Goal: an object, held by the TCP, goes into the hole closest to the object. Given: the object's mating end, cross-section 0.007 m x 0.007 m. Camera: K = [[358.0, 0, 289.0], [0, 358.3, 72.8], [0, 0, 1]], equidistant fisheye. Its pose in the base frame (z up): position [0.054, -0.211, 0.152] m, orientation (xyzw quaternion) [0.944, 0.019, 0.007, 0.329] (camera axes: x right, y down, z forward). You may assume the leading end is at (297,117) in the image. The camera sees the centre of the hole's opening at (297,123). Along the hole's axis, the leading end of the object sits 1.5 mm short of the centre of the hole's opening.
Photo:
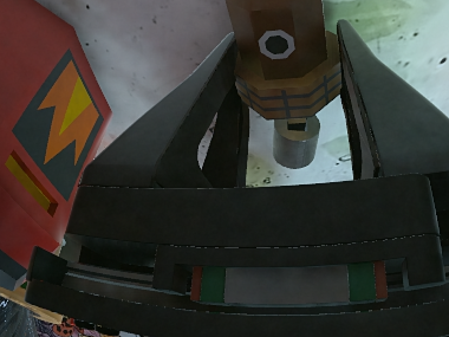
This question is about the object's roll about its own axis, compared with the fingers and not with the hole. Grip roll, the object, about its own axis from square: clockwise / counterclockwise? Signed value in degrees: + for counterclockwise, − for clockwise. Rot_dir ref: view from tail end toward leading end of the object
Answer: -1
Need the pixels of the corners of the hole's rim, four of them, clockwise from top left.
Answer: (287,115), (306,116), (307,131), (287,130)
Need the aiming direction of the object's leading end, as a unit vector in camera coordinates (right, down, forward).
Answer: [0.14, 0.75, 0.64]
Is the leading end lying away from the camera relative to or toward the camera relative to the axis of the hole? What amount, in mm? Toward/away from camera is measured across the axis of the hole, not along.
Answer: 2.0 mm away
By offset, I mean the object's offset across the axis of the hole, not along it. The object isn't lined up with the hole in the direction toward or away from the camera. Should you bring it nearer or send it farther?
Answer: Nearer
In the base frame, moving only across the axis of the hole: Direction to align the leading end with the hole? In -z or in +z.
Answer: +z
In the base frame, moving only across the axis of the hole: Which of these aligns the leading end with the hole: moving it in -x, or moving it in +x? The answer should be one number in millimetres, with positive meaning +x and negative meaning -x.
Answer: 0.0
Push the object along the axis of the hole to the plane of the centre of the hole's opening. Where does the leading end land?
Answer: (297,119)
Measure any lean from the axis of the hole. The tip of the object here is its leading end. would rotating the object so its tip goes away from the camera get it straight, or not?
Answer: no
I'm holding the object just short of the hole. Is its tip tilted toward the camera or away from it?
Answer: Away from the camera.
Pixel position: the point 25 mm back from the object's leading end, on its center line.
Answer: (288,69)
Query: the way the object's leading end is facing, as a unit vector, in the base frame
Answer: [0.18, -0.98, -0.03]
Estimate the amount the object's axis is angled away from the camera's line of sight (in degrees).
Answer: 43
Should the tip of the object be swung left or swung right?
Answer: It should be swung left.
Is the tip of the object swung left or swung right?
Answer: It's swung right.
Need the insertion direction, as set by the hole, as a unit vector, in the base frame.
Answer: [-0.03, -1.00, 0.00]
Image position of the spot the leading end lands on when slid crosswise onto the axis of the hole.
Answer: (297,120)
